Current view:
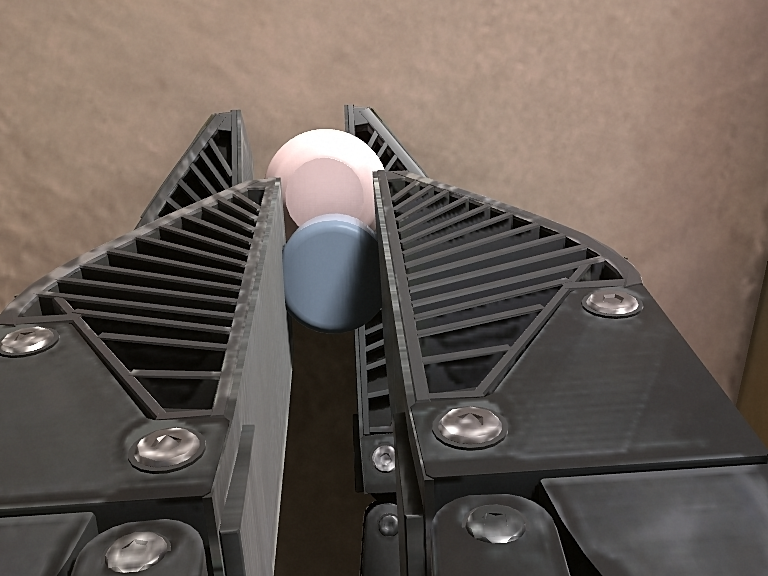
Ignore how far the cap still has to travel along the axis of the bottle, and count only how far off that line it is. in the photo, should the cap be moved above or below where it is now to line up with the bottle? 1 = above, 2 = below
1
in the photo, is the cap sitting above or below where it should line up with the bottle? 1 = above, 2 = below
2
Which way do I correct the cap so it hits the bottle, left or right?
left
